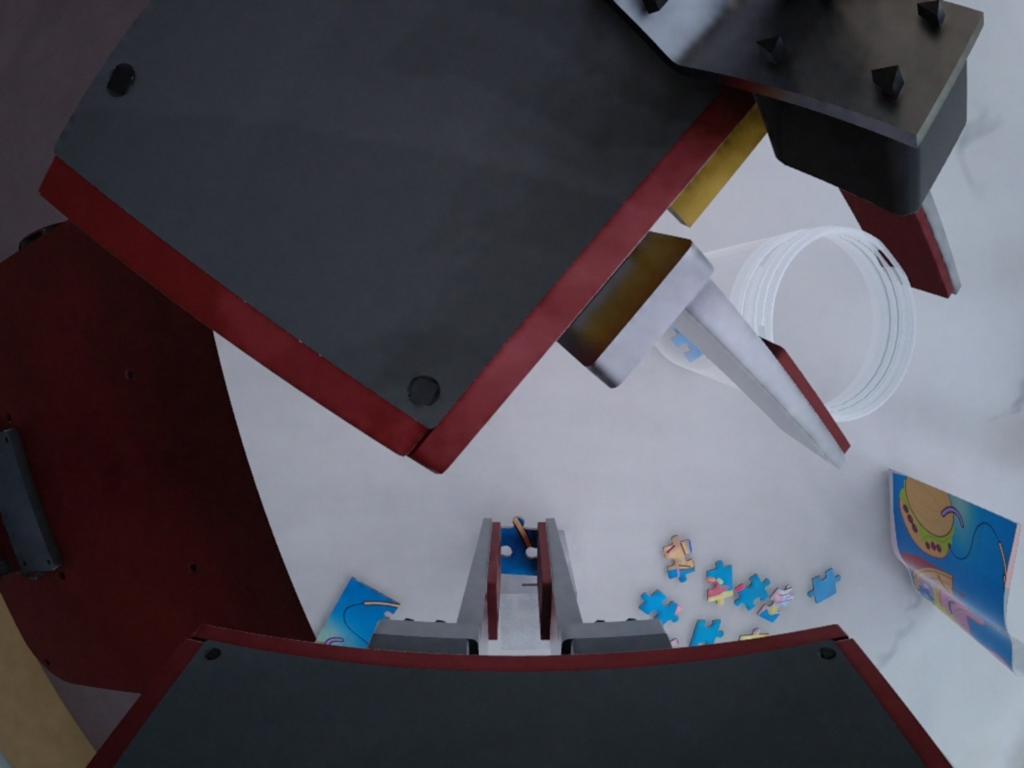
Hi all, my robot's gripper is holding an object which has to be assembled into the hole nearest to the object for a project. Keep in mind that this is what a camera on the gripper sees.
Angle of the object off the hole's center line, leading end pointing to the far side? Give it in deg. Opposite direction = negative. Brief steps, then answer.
If it were straight, the object would be seen about 60° from end-on
It's seen about 58° from end-on
Its tail end leans 60 - 58 = 2° to the near side, so its leading end points to the far side
Answer: 2
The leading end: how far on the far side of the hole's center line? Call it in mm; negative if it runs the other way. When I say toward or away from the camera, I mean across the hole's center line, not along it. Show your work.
Leading end at (518, 574), hole at (541, 584)
Gap along the axis ≈ 9.8 mm
Pushed straight in, it lands at (519, 595)
Its miss has a component of 10.6 px to the near side
Scale that way ≈ 1.28 px/mm
Offset = 10.6 / 1.28 = 8.3 mm
Answer: -8.3
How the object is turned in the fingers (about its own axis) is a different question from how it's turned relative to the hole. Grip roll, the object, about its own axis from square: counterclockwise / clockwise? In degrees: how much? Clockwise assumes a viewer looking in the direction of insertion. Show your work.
Across its leading end, its midline runs from (499, 572) to (538, 575)
Square in the fingers, that would run from (499, 574) to (538, 573)
So it's rolled about 7° clockwise
Answer: Clockwise, 7 degrees
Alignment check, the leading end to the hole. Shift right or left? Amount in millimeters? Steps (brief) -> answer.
Leading end at (518, 574), hole at (541, 584)
Gap along the axis ≈ 9.8 mm
Pushed straight in, it lands at (519, 595)
Its miss has a component of 22.3 px left
Scale that way ≈ 2.52 px/mm
Offset = 22.3 / 2.52 = 8.8 mm
Answer: Right, 8.8 mm
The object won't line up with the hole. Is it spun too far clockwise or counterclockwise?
It's spun 8° too far clockwise.
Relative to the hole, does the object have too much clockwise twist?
Yes.
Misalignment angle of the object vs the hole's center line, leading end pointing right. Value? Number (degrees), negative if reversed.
-1
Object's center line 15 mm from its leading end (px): (518, 540)
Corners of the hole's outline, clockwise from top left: (522, 583), (560, 582), (560, 585), (522, 586)
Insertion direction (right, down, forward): [0.02, 0.99, 0.15]
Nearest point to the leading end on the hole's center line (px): (541, 563)
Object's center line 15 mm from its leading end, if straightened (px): (518, 539)
